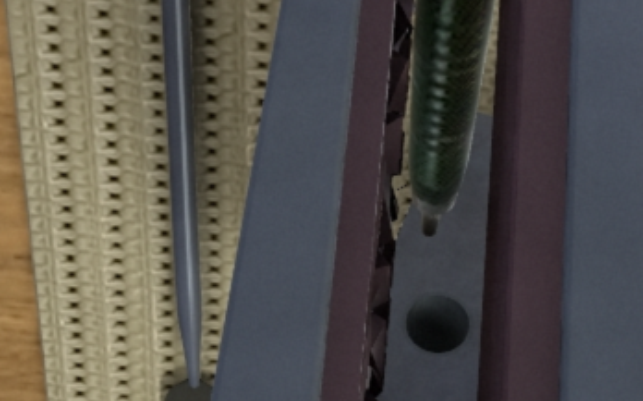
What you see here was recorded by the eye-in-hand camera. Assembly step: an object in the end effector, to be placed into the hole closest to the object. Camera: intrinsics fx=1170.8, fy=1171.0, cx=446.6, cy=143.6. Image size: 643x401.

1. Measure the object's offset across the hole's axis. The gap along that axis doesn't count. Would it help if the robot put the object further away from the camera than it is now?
Yes
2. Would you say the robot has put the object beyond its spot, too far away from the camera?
No
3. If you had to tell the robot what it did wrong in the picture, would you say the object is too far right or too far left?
I'd say it's too far left.
